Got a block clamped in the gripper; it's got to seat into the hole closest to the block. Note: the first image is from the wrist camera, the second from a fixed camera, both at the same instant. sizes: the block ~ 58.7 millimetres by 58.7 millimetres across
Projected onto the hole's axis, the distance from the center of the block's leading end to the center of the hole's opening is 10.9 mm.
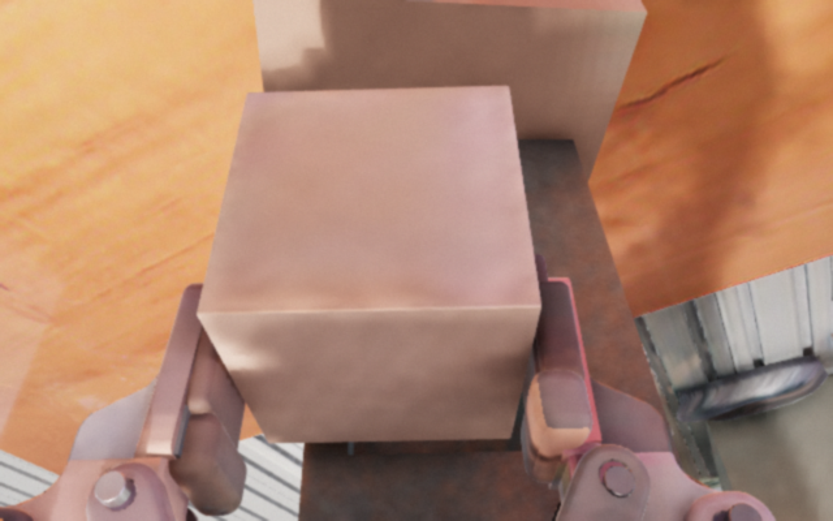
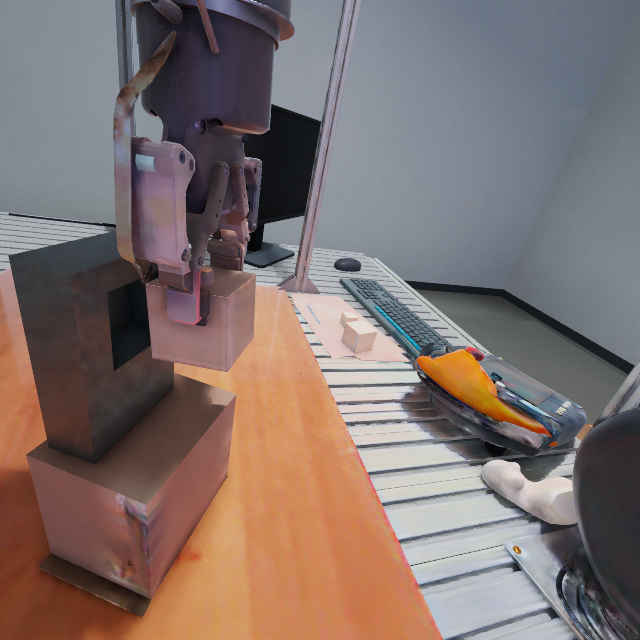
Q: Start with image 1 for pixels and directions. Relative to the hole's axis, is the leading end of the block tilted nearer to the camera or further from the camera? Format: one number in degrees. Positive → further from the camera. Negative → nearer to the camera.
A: 5.8
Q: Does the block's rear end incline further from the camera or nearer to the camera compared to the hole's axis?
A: Nearer
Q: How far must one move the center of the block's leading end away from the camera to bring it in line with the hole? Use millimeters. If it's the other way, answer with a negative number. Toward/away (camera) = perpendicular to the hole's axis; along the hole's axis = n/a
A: 5
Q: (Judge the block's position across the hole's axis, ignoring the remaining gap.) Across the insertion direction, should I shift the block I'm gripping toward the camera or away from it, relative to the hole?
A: I should shift it away from the camera.
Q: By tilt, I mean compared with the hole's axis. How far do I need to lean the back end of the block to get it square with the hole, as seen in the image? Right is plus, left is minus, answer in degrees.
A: 3.5°
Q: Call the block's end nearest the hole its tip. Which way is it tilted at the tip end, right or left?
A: right
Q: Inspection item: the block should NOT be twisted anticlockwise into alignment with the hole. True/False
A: False
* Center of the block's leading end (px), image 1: (390, 335)
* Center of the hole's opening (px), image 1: (458, 351)
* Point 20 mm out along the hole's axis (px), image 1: (465, 308)
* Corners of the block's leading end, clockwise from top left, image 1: (293, 251), (491, 246), (511, 439), (267, 444)
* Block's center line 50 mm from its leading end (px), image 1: (376, 213)
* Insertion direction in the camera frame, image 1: [-0.04, 0.67, 0.74]
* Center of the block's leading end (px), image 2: (171, 308)
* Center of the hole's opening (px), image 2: (141, 316)
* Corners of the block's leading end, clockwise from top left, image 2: (144, 283), (188, 263), (190, 326), (152, 358)
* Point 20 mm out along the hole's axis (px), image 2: (166, 323)
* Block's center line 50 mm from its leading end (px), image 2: (231, 318)
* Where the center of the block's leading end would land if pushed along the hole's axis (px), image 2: (158, 304)
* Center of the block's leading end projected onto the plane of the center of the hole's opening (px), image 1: (390, 358)
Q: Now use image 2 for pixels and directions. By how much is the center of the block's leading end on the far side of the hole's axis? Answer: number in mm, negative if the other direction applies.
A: 15
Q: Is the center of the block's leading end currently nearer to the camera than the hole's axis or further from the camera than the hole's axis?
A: Further
